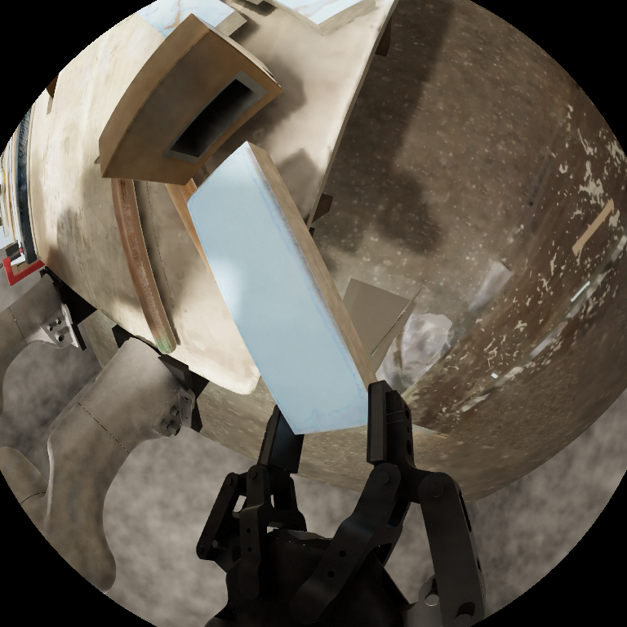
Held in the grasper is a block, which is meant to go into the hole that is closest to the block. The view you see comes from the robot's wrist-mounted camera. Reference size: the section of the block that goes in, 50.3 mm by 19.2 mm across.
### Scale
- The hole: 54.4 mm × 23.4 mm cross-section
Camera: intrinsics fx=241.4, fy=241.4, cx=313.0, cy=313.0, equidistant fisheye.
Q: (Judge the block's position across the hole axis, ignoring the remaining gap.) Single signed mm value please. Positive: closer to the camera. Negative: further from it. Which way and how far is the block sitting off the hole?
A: -13
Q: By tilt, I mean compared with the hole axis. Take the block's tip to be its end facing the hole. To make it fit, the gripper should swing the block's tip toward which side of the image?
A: Left
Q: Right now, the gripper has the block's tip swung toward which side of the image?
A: Right
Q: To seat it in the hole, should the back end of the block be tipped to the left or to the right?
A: right
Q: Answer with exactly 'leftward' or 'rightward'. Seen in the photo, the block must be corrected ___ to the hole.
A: rightward
